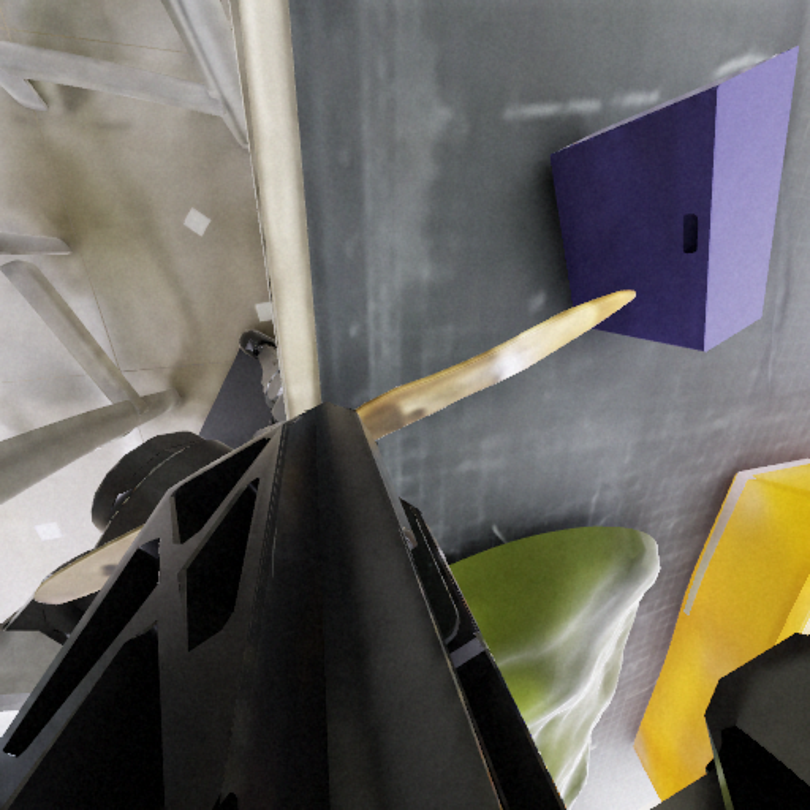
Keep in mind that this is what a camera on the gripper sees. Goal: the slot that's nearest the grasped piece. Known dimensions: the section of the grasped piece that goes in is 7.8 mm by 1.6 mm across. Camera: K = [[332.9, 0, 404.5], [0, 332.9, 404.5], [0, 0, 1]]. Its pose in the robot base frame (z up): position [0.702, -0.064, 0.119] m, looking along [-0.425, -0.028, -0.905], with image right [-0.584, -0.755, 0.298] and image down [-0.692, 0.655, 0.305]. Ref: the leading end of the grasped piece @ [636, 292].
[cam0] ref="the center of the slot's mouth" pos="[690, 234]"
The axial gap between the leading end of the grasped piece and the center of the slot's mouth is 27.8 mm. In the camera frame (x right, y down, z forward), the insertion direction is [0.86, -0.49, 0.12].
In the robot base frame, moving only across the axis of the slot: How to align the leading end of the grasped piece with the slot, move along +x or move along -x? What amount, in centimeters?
+x, 0.28 cm
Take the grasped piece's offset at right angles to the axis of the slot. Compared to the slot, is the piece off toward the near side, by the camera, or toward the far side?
Toward the near side, 6.1 mm.
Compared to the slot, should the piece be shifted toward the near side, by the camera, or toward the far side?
Toward the far side, 6.1 mm.
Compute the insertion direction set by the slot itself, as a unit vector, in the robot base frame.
[-0.22, -0.98, 0.00]
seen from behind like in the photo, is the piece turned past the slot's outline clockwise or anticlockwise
clockwise
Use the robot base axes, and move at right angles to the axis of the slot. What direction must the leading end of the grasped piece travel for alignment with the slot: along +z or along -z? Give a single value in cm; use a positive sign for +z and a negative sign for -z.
-0.81
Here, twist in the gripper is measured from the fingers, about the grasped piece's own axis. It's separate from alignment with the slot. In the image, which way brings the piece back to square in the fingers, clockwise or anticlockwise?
anticlockwise
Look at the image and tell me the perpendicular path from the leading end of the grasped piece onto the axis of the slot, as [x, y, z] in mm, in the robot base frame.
[2.8, -0.6, -8.1]
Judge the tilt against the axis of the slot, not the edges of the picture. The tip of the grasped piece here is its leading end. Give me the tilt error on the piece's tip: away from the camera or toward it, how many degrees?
Toward the camera, 10°
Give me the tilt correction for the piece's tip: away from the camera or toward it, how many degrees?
Away from the camera, 10°
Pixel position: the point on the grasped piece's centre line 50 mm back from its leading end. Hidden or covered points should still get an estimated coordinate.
[444, 393]
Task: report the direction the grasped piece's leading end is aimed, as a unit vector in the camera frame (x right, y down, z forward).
[0.88, -0.46, -0.06]
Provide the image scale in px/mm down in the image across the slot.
3.9
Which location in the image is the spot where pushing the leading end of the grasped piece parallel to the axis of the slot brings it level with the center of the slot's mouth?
[726, 240]
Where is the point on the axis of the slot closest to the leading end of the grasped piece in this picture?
[605, 281]
